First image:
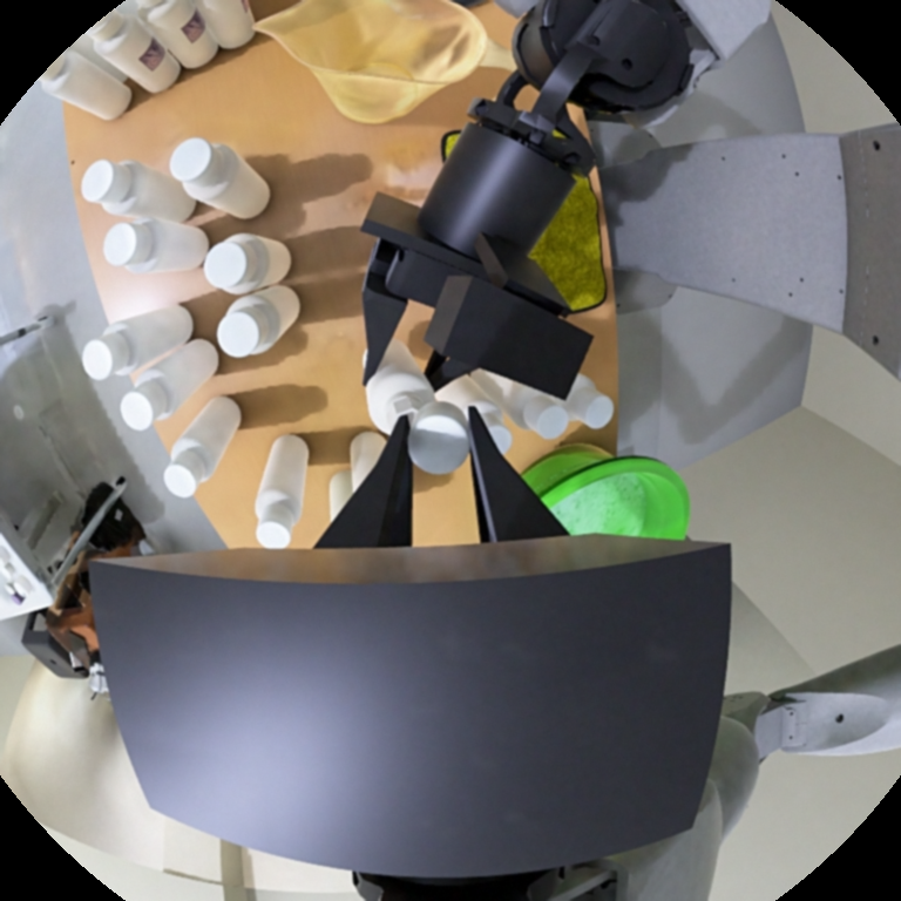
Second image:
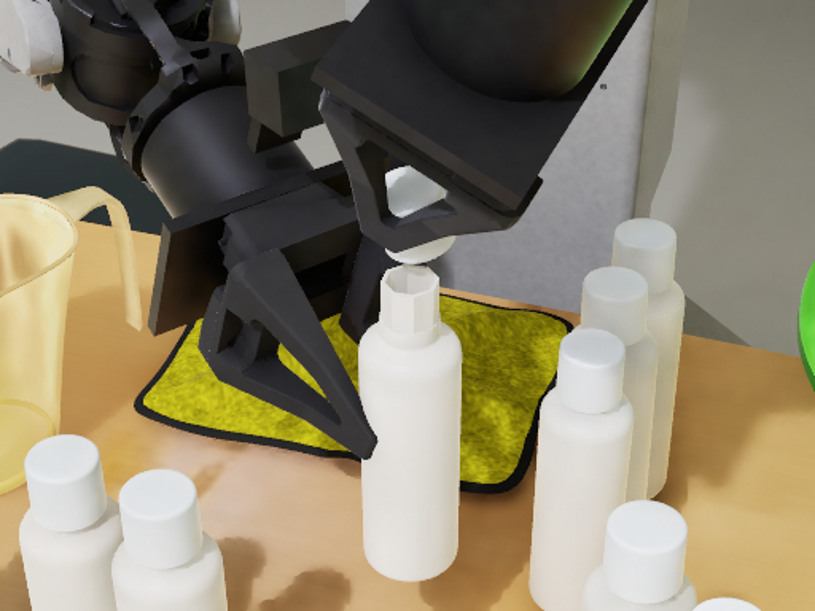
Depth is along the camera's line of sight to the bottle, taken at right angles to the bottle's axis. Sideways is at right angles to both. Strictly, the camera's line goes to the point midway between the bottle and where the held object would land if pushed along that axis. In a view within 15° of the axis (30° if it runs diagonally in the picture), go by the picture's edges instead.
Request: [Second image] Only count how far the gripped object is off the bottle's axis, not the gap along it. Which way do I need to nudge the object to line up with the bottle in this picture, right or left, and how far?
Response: Left, 3.5 mm
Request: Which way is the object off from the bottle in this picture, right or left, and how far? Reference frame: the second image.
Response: Right, 3.5 mm
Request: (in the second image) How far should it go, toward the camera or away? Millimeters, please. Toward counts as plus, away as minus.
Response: +11.6 mm
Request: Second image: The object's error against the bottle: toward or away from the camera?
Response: Away
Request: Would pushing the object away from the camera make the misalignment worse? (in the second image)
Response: Yes
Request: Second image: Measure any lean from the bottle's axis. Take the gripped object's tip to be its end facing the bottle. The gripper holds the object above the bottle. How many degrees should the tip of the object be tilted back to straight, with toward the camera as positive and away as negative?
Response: +9°
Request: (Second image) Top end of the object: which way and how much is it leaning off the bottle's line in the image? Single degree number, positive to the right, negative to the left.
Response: -13°
